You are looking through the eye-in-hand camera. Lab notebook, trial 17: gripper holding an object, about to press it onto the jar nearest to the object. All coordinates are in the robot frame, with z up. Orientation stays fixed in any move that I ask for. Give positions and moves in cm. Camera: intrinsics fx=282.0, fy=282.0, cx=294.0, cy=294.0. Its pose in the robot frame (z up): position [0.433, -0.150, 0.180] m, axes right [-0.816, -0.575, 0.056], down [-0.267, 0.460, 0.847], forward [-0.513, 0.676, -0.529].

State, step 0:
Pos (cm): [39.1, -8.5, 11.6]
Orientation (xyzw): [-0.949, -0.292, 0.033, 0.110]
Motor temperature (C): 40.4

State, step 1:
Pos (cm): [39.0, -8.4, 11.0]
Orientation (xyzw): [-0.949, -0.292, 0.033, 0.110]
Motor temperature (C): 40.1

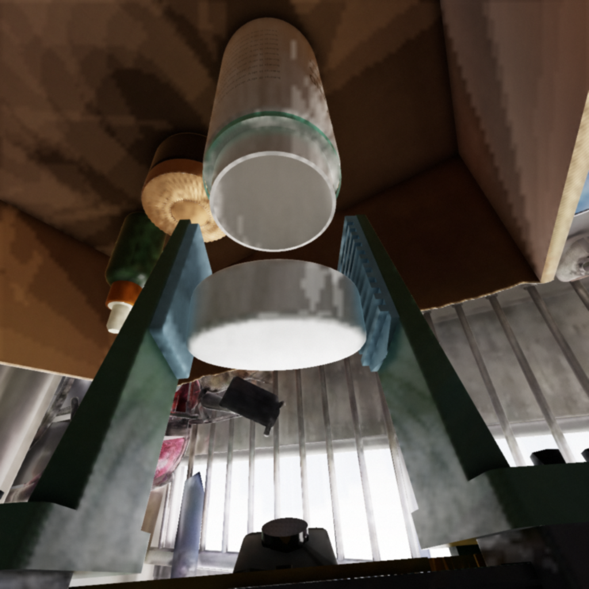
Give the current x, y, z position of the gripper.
[39.0, -8.4, 11.0]
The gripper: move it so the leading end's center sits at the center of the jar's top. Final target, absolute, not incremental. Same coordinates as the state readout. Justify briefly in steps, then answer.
Now at [39.0, -8.4, 11.0]
Move by [0.5, -0.7, -3.2]
x: 39.0 + 0.5 = 39.5
y: -8.4 - 0.7 = -9.1
z: 11.0 - 3.2 = 7.8
So: [39.5, -9.1, 7.8]
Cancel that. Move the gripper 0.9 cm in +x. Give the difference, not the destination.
[0.9, 0.0, 0.0]
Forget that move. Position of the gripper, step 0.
[39.1, -8.5, 11.6]
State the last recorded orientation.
[-0.949, -0.292, 0.033, 0.110]
